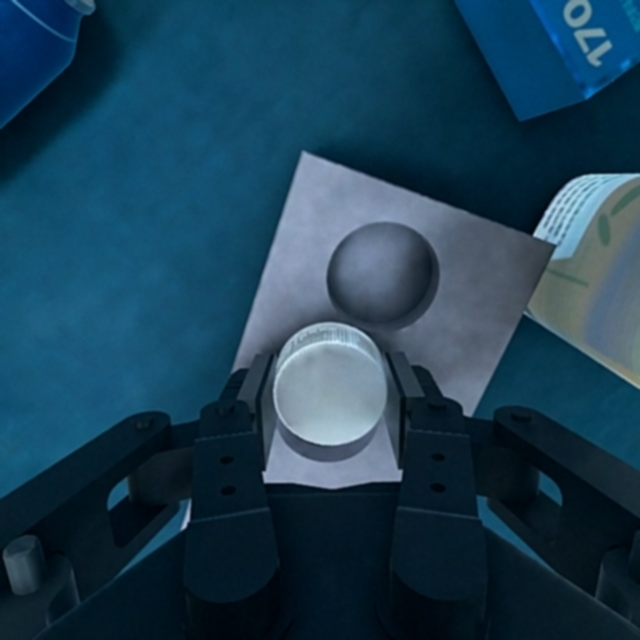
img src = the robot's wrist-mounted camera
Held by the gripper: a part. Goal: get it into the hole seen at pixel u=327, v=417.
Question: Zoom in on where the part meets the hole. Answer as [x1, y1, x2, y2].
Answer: [130, 150, 500, 520]
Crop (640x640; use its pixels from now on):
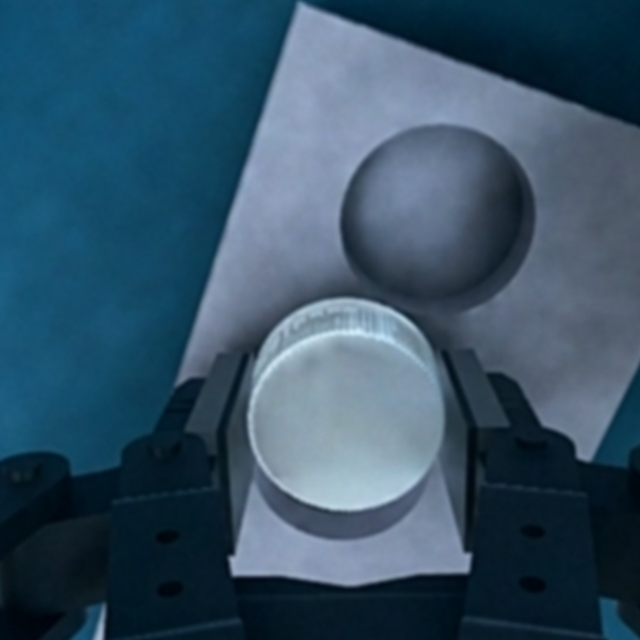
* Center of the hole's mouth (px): [341, 463]
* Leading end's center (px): [345, 386]
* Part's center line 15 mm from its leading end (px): [346, 419]
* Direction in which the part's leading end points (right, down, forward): [0.02, -0.28, 0.96]
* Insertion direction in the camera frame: [0.00, -0.29, 0.96]
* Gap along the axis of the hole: 4.9 mm
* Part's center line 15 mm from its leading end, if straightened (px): [347, 420]
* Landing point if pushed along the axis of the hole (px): [345, 377]
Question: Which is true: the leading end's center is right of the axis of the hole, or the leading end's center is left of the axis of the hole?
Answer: Right
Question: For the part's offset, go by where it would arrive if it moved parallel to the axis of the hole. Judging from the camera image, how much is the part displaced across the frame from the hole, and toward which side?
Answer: 1.3 mm toward the right
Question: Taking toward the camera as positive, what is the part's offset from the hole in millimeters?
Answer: 19.5 mm
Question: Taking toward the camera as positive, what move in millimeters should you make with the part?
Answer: -19.5 mm
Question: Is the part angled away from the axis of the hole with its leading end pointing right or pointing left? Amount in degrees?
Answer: Right, 1°
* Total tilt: 1°
